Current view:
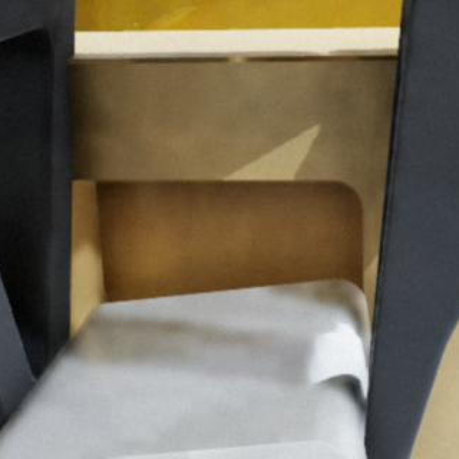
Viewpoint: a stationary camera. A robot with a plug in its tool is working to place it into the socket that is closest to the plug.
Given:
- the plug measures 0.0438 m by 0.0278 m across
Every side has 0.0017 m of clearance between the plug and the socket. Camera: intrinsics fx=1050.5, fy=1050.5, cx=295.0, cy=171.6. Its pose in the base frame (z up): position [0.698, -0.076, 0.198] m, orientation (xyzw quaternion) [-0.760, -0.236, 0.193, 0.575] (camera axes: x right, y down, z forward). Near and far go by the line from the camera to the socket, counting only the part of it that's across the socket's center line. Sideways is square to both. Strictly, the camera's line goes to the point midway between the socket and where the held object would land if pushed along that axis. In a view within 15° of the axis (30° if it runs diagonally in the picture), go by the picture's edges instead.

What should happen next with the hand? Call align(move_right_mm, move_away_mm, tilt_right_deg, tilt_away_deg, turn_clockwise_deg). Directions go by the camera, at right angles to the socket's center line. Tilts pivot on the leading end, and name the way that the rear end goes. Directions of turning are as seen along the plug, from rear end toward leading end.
align(-9.0, -12.5, 0, 1, 7)
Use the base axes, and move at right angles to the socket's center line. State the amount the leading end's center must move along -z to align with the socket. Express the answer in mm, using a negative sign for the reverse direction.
-15
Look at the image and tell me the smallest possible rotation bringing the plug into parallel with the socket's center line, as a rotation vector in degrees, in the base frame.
[1, 1, 0]
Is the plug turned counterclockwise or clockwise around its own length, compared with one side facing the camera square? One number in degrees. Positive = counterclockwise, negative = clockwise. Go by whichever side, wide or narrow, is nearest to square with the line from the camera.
26
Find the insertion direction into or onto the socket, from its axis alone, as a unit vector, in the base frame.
[-0.50, 0.86, 0.00]
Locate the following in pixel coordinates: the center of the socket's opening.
(208, 278)
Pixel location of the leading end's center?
(233, 373)
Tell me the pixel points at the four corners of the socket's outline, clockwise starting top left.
(48, 180), (362, 180), (364, 375), (65, 369)
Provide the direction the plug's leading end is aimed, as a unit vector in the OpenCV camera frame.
[0.09, -0.25, 0.96]
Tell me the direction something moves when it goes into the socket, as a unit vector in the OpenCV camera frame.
[0.09, -0.27, 0.96]
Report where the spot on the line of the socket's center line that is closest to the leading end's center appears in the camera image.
(206, 282)
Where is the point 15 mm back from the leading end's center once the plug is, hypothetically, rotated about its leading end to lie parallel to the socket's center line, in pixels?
(217, 421)
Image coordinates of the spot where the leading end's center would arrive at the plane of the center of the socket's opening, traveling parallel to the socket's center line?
(235, 369)
